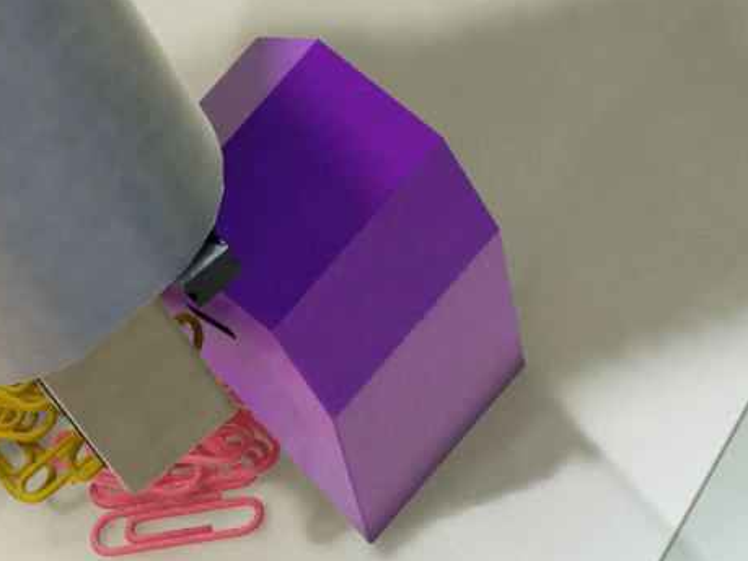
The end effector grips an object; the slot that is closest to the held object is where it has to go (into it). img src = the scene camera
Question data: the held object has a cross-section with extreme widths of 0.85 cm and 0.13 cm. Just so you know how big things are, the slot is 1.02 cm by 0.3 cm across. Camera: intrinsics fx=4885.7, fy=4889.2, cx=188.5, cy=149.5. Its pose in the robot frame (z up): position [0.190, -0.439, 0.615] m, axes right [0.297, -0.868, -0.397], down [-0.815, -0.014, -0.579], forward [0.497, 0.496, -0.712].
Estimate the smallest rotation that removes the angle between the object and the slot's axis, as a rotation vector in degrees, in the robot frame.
[9, 18, 12]
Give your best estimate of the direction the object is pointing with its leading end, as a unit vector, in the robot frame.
[0.73, -0.59, 0.34]
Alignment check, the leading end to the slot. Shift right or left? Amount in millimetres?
Right, 1.8 mm
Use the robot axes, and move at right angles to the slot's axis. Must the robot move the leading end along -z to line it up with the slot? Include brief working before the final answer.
Move right ≈ 1.8 mm, along [-0.33, -0.67, -0.66]
Move farther from the camera ≈ 1.0 mm, along [0.29, 0.60, -0.75]
z: 1.8 × -0.66 + 1.0 × -0.75 = -1.9 mm
=> Yes
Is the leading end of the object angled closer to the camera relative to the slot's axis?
Yes
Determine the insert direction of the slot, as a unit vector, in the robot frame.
[0.90, -0.44, 0.00]
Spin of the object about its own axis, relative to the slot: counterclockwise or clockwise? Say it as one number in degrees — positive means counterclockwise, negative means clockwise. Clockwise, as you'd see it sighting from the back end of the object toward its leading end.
-1
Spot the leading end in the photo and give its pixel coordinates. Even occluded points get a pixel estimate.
[197, 318]
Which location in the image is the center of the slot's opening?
[211, 321]
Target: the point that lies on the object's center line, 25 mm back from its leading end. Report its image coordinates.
[92, 455]
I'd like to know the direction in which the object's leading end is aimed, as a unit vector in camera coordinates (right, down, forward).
[0.59, -0.79, -0.17]
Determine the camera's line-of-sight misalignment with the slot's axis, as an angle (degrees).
78°
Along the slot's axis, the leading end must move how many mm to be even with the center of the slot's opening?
1.3 mm
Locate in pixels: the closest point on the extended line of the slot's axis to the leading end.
[205, 327]
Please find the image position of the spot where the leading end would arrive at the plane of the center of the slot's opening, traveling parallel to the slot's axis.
[202, 311]
